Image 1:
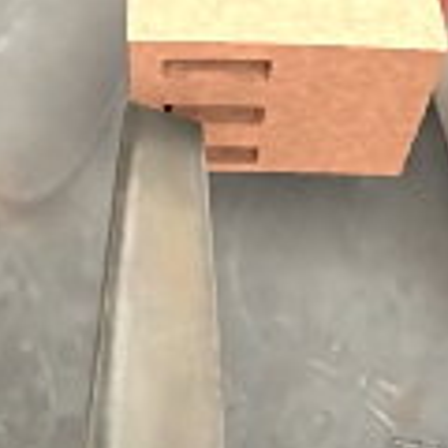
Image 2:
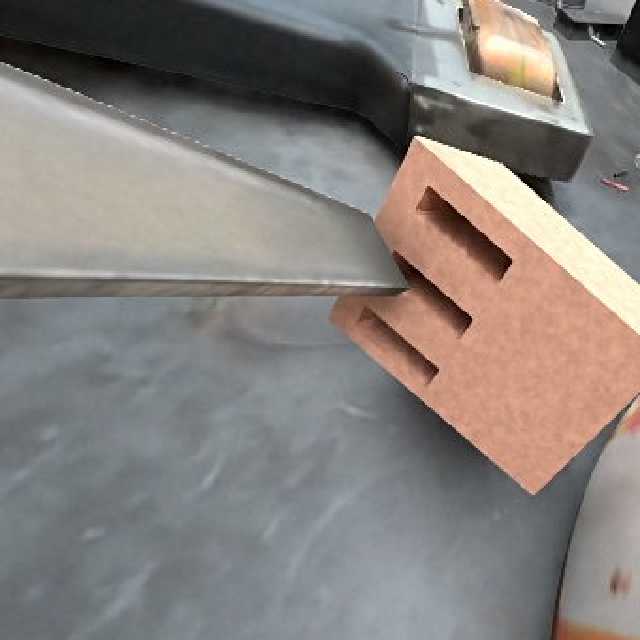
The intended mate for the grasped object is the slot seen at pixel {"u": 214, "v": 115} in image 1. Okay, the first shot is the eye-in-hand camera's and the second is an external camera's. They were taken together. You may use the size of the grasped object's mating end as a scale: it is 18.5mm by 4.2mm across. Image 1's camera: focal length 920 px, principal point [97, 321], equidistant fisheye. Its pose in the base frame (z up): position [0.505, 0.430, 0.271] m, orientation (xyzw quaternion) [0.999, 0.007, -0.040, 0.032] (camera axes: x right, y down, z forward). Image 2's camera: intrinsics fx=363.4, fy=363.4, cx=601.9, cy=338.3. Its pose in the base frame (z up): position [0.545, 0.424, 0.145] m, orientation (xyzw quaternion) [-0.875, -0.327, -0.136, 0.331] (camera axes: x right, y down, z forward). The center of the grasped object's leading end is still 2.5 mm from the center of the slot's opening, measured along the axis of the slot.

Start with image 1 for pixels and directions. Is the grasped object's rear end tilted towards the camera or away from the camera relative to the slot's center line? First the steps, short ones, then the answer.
If it were straight, the grasped object would be seen about 54° from end-on
It's seen about 39° from end-on
Its rear end leans 54 - 39 = 15° towards the camera, so its leading end points away from the camera
Answer: Towards
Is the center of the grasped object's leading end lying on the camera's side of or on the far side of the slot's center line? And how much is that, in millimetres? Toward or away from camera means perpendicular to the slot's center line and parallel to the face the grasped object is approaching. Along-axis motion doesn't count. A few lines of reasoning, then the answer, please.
Image 1: leading end at [163, 118], slot at [214, 115]
Image 2: leading end at [381, 255], slot at [426, 297]
Let g be the gap along the axis, d the offset away from image 1's camera, and s the offset to the right in image 1
s ≈ -10.7 mm
In image 1 it looks 0.5 mm out along the axis: 0.81 g + 0.58 d + 0.02 s = 0.5
In image 2 it looks -10.0 mm across the axis (down is positive): 0.6 d + 0.8 s = -10.0
Solving: g = 2.6 mm, d = -2.4 mm
Answer: Camera's side, 2.4 mm
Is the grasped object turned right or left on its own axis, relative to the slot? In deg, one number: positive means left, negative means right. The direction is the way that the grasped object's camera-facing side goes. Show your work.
Across its leading end, its midline runs from [125, 106] to [200, 129]
Matched to the slot, that would run from [123, 118] to [203, 118]
So it's rolled about 21° right
Answer: -21
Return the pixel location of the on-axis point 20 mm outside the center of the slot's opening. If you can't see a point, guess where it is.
[215, 196]
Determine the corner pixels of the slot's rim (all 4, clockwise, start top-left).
[163, 104], [265, 106], [262, 125], [163, 123]
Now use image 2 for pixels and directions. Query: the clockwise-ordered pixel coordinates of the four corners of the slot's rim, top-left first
[394, 249], [474, 318], [458, 342], [380, 275]
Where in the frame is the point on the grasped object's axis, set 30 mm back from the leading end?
[209, 219]
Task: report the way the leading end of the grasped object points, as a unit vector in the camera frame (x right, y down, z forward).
[0.06, -0.09, 0.99]
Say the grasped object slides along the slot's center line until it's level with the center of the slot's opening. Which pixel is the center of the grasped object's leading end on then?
[391, 254]
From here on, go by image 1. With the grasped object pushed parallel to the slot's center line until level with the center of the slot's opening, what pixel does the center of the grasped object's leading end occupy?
[163, 108]
